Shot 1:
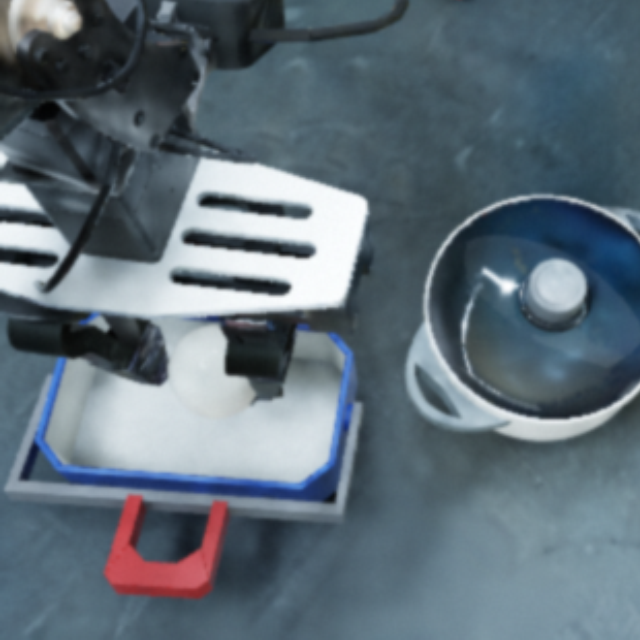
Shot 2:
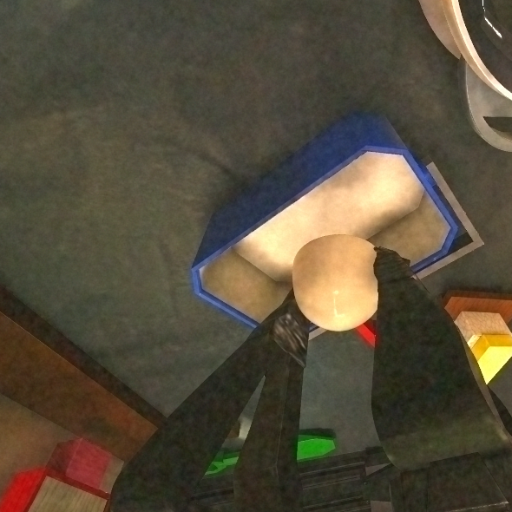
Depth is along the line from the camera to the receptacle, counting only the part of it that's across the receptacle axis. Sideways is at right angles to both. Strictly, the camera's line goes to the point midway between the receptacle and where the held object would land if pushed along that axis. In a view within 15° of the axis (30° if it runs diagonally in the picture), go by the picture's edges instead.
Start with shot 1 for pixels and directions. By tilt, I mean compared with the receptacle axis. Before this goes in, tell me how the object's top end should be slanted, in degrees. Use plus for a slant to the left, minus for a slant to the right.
-6°
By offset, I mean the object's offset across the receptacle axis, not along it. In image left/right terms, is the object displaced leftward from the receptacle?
No
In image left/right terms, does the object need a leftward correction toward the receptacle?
Yes
